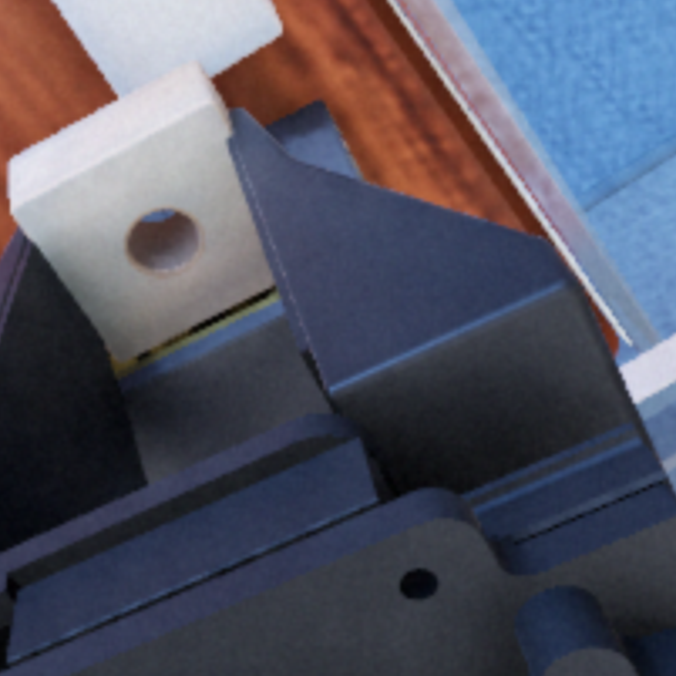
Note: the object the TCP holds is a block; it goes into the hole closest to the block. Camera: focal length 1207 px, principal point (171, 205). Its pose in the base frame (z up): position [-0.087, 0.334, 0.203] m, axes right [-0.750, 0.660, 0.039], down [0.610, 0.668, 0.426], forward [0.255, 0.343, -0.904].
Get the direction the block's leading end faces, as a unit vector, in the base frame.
[0.23, 0.97, -0.09]

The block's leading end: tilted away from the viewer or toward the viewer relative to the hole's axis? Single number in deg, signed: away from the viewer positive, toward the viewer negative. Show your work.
If it were straight, the block would be seen about 63° from end-on
It's seen about 58° from end-on
Its tail end leans 63 - 58 = 5° toward the viewer, so its leading end points away from the viewer
=> 5

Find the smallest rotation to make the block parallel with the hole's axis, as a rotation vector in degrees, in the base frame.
[5, -1, 0]

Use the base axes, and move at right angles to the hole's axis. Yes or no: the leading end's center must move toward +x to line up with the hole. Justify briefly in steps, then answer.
Move to the right ≈ -6.9 mm, along [-0.95, 0.21, -0.22]
Move away from the viewer ≈ 2.9 mm, along [0.22, -0.05, -0.97]
x: -6.9 × -0.95 + 2.9 × 0.22 = 7.2 mm
=> yes

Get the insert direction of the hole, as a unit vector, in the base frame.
[0.22, 0.98, 0.00]

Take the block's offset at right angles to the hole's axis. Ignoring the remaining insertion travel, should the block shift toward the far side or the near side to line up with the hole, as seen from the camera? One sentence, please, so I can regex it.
It should shift toward the far side.

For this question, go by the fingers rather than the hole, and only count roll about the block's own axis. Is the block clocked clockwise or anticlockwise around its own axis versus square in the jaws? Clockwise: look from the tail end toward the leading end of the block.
anticlockwise

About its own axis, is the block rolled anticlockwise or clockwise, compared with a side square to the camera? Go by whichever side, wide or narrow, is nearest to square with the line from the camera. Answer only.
clockwise
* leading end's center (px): (205, 290)
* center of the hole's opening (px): (166, 315)
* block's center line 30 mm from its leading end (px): (104, 130)
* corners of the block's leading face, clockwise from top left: (110, 310), (288, 217), (310, 268), (118, 367)
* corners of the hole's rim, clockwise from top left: (71, 333), (258, 239), (272, 295), (68, 395)
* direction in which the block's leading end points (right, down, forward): [0.47, 0.75, 0.47]
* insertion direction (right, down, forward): [0.48, 0.79, 0.39]
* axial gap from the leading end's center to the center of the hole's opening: 1.5 mm
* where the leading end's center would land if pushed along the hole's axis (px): (210, 298)
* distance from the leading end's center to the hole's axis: 7.5 mm
